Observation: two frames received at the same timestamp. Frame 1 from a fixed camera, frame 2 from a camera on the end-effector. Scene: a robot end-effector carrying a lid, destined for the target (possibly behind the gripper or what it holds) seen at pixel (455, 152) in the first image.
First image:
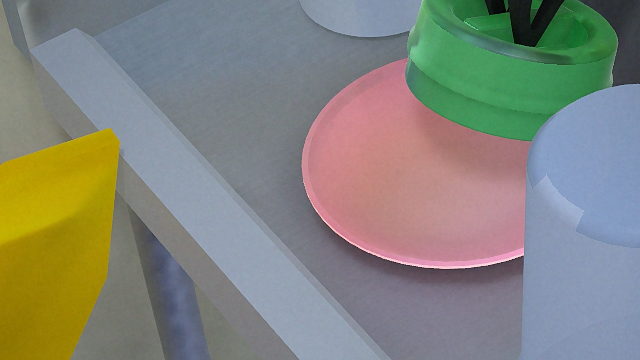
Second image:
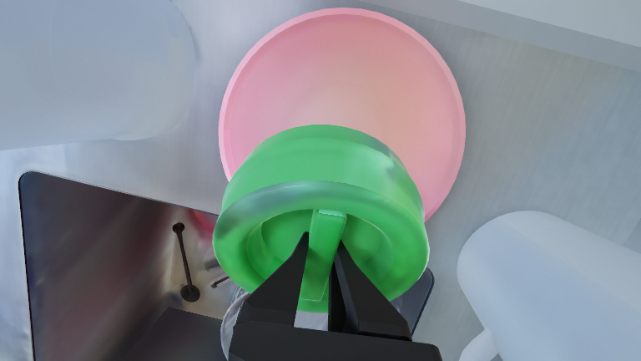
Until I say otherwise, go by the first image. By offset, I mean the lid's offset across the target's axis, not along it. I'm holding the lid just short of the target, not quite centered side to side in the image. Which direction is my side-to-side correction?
Leftward.

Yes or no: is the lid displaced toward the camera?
No

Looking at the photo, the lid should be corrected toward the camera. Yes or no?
Yes

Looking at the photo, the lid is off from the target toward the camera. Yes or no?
No

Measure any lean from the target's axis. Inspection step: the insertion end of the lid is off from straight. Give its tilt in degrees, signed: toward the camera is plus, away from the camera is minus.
17.4°

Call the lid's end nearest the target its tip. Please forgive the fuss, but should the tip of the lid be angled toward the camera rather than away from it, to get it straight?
No

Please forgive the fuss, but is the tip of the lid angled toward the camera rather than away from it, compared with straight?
Yes

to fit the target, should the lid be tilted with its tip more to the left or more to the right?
right

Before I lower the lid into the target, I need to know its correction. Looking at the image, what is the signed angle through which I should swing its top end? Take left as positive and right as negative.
15.8°

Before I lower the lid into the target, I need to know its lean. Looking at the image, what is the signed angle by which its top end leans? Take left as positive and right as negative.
-15.8°
